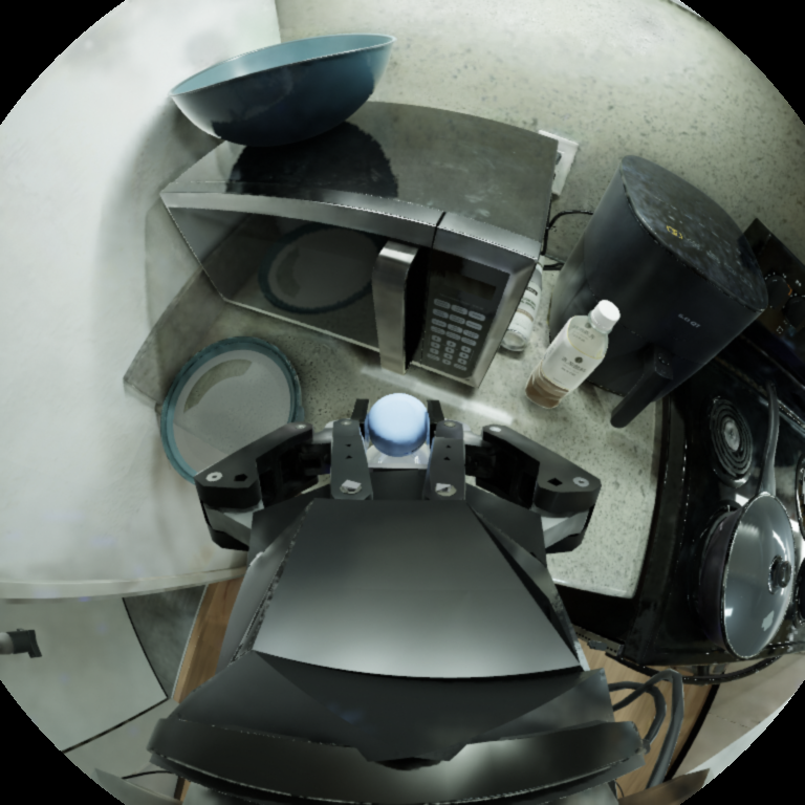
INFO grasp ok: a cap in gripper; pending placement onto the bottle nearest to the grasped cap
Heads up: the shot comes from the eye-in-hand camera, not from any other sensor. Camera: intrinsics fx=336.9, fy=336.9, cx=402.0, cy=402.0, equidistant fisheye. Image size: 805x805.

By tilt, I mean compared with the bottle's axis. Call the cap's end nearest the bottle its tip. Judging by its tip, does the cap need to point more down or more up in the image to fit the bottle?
up
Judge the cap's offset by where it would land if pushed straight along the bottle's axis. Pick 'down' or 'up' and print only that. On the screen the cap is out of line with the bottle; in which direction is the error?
up
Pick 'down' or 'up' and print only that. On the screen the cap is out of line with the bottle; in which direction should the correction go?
down
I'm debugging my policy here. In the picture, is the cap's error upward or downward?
Upward
